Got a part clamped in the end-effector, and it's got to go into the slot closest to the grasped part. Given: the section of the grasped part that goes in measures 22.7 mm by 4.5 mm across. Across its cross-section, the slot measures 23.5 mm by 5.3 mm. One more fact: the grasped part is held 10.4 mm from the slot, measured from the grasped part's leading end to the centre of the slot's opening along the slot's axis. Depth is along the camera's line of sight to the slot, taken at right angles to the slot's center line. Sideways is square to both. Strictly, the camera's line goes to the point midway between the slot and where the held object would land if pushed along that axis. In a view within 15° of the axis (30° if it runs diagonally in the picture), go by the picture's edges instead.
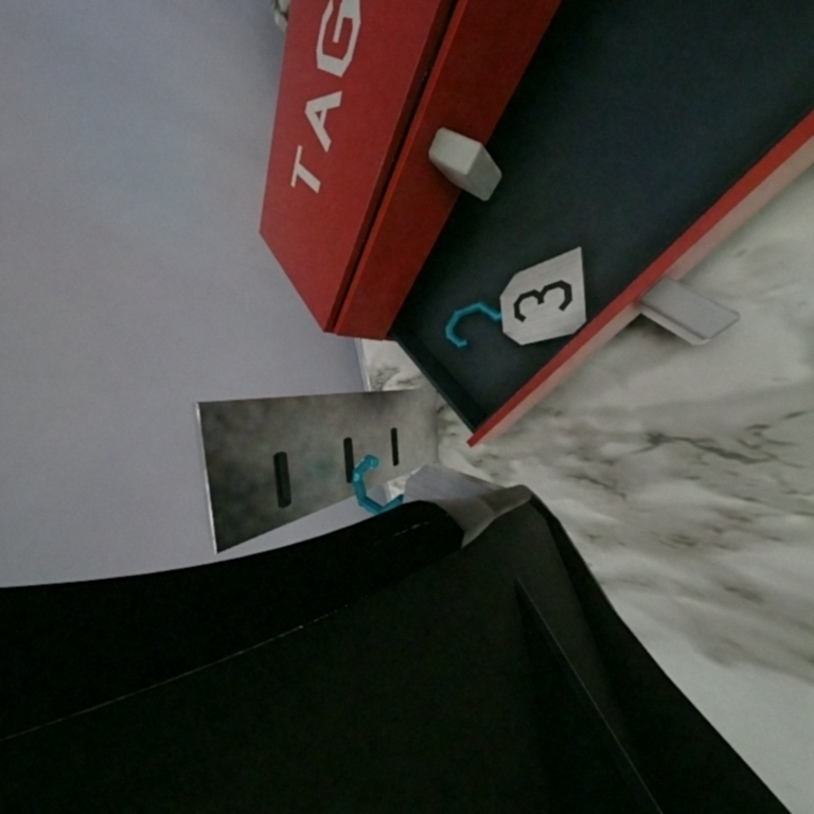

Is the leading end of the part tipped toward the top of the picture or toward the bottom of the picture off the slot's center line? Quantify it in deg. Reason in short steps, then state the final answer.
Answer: Leading end at (355, 474)
30 mm back along its center line: (397, 498)
If it were straight, that would be at (400, 490)
The difference has a component of 8.6 px toward the bottom of the picture
At about 2.79 px/mm, that's 8.6 / 2.79 = 3.1 mm
Its back end leans asin(3.1 / 30) = 6° that way, so its leading end points toward the top of the picture
Answer: 6° up

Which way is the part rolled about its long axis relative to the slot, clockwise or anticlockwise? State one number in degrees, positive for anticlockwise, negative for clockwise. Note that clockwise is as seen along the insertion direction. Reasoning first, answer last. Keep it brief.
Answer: Across its leading end, its midline runs from (353, 484) to (356, 464)
Matched to the slot, that would run from (355, 483) to (354, 465)
So it's rolled about 11° clockwise
Answer: -11
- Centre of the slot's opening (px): (349, 460)
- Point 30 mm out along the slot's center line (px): (388, 471)
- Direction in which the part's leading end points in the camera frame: [-0.69, -0.10, 0.72]
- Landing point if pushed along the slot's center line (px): (343, 470)
